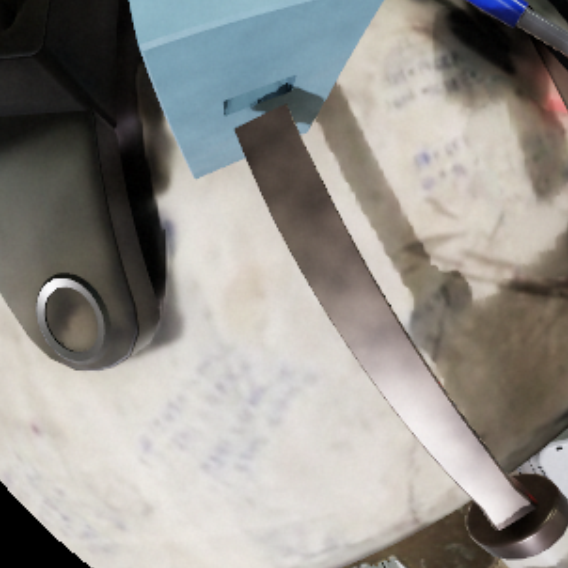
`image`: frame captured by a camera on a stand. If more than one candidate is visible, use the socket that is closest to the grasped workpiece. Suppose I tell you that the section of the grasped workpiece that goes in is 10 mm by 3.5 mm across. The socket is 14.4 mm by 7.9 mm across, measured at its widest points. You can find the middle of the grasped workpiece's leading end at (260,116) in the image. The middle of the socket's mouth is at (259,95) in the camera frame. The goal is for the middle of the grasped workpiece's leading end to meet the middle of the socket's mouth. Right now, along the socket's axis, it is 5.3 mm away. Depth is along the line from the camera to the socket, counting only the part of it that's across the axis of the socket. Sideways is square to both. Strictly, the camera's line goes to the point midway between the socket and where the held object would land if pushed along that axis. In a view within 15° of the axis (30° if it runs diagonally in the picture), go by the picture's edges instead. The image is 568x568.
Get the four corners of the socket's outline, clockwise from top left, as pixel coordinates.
(223,100), (297,74), (291,91), (224,116)
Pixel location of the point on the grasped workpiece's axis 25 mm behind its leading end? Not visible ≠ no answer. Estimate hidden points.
(327,254)
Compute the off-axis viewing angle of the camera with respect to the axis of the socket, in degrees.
71
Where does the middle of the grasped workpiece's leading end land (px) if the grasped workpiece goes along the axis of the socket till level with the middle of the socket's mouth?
(248,88)
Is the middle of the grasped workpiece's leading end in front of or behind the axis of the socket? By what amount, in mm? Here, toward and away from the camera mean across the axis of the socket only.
5.7 mm in front
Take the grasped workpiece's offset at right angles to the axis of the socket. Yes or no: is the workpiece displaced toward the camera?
Yes
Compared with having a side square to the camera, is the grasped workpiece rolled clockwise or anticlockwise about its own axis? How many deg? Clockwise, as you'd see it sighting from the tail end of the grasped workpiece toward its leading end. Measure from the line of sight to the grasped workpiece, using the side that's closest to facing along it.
5° anticlockwise
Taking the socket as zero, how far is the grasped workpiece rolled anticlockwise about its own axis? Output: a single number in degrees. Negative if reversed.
16
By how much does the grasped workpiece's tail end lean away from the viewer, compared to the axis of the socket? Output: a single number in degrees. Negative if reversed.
0
